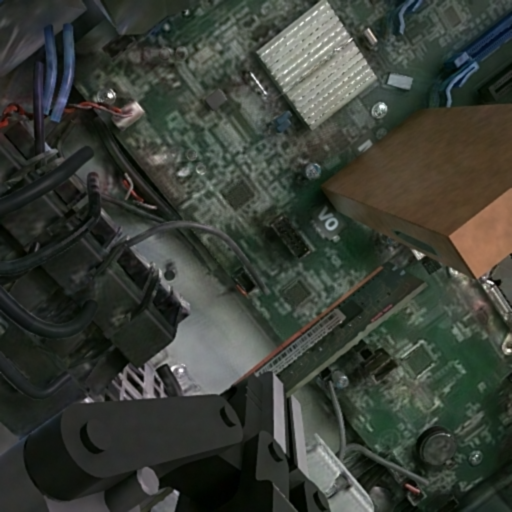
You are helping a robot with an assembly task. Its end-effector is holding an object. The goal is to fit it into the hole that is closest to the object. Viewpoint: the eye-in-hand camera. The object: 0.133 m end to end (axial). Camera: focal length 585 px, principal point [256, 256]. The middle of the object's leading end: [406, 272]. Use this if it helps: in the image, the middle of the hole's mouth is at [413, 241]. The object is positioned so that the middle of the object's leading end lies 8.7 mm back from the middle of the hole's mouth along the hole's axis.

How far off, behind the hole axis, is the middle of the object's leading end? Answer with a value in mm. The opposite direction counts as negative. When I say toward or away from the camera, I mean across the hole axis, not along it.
-2.2
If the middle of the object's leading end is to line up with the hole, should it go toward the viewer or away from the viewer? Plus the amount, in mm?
Away, 2.2 mm
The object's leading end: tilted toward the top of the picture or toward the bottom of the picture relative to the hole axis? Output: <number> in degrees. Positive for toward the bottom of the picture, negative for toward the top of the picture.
-1
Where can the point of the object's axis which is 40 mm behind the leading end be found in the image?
[311, 348]
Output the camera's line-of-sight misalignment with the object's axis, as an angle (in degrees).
80 deg
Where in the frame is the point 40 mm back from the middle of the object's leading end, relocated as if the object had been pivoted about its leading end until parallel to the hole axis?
[309, 346]
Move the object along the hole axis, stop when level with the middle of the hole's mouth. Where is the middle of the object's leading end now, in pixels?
[427, 255]
